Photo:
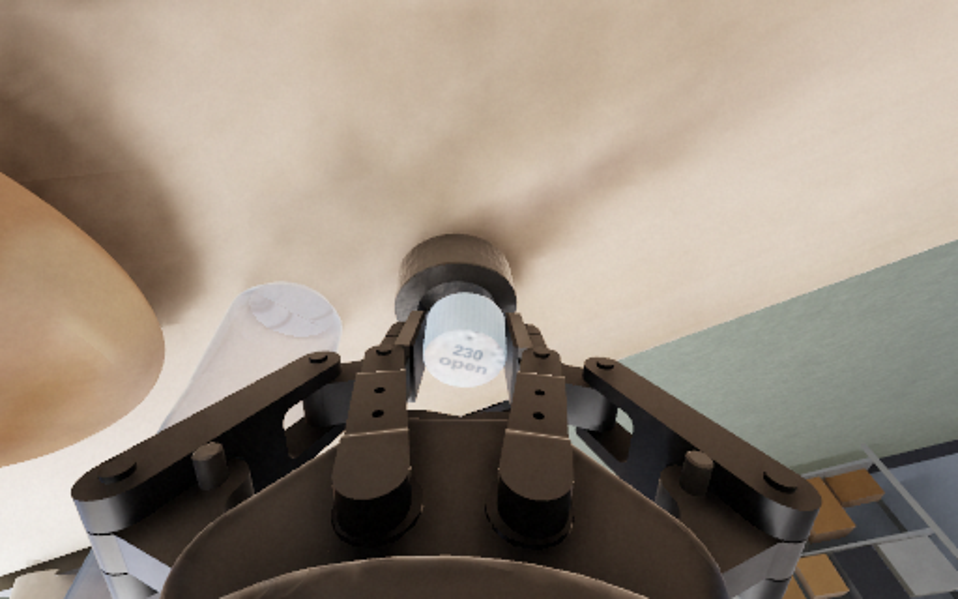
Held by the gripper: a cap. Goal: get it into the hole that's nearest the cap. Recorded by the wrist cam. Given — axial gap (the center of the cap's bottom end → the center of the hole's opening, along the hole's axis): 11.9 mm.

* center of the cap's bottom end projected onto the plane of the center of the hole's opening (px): (464, 304)
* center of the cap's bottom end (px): (466, 323)
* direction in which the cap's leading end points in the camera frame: [0.00, -0.59, 0.81]
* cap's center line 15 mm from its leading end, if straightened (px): (468, 350)
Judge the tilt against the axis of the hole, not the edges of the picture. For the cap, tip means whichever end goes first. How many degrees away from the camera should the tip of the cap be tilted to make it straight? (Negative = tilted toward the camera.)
-8°
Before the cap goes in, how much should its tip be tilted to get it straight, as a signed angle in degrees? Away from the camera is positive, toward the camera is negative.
-8°
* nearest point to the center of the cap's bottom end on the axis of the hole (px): (458, 330)
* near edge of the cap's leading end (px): (464, 291)
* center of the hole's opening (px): (456, 311)
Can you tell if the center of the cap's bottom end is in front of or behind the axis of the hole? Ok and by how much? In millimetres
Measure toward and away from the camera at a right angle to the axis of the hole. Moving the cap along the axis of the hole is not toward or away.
4 mm in front
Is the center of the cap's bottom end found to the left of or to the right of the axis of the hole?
right
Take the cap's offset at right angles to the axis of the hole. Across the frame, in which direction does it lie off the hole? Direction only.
right
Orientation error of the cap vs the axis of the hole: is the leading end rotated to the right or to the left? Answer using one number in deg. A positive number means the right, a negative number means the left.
5
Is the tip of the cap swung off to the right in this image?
Yes.
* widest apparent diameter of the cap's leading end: 78 px
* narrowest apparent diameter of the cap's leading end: 60 px
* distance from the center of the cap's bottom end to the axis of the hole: 5 mm
